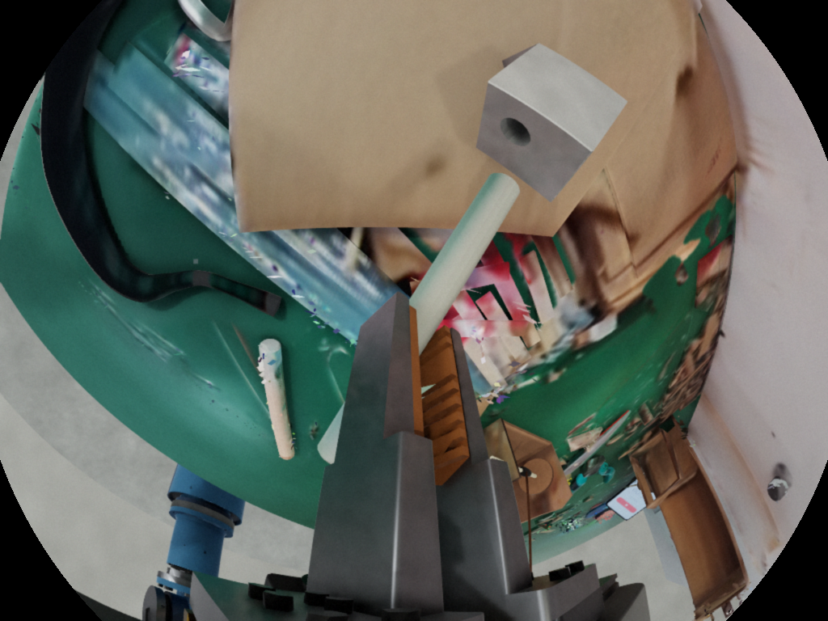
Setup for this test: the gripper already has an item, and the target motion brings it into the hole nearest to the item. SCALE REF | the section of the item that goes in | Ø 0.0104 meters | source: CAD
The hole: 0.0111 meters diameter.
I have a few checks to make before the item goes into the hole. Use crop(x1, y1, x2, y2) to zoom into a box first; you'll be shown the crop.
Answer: crop(380, 50, 600, 270)
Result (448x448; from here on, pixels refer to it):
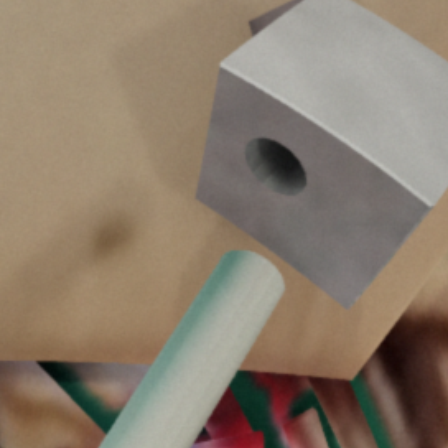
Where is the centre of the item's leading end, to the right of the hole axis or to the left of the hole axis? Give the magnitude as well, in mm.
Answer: Right, 8.4 mm
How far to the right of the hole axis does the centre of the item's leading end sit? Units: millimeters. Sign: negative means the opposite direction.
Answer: 8.4
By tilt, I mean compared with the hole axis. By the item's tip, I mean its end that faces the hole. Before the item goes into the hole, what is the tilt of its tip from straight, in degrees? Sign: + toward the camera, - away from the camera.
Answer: -2°
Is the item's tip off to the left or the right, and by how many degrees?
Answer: The left, 8°
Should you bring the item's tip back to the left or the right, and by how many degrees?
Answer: The right, 8°
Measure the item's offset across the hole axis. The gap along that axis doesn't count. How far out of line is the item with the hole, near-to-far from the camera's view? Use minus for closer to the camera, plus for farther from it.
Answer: +3.5 mm
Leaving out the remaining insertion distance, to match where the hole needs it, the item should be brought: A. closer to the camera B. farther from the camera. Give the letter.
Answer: A
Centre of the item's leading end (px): (256, 269)
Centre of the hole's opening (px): (275, 167)
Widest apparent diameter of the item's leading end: 70 px
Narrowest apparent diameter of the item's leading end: 35 px
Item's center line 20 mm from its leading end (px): (192, 373)
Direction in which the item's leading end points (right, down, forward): [0.54, -0.84, 0.03]
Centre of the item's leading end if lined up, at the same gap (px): (220, 223)
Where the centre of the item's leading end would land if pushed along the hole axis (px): (306, 212)
